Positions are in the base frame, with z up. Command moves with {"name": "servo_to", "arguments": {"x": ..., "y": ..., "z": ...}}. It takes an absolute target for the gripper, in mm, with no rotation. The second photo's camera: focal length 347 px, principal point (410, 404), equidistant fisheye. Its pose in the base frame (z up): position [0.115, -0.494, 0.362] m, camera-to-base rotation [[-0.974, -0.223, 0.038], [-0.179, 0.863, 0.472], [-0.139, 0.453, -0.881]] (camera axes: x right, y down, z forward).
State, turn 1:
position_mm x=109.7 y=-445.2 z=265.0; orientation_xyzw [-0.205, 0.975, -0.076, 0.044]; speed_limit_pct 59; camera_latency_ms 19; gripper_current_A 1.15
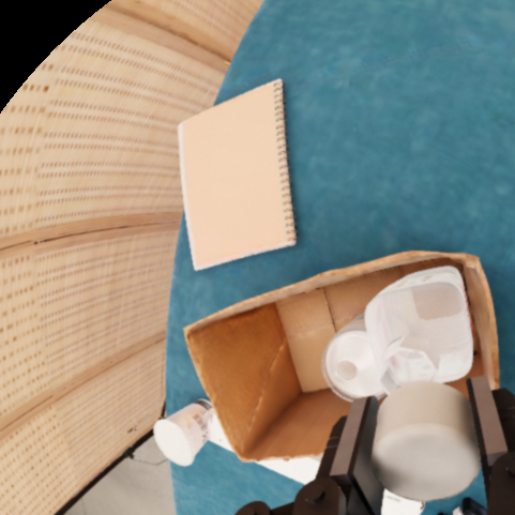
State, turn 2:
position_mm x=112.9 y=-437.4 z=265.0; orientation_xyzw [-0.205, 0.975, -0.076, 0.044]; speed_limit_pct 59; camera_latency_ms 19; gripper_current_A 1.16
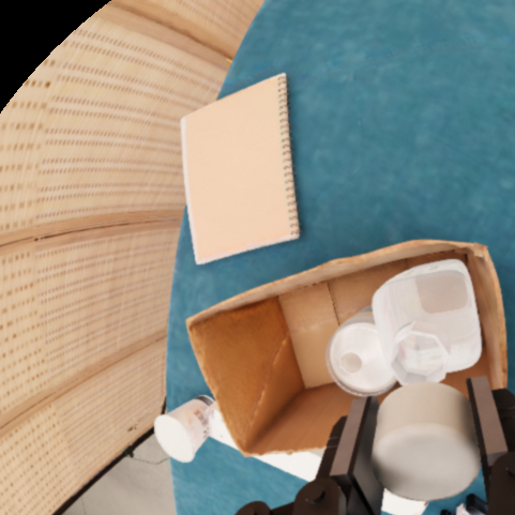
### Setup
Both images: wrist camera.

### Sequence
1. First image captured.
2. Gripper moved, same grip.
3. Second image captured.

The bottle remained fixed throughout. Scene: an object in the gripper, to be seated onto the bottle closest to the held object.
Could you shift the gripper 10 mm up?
{"name": "servo_to", "arguments": {"x": 112.9, "y": -437.4, "z": 275.0}}
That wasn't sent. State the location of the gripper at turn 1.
x=109.7 y=-445.2 z=265.0
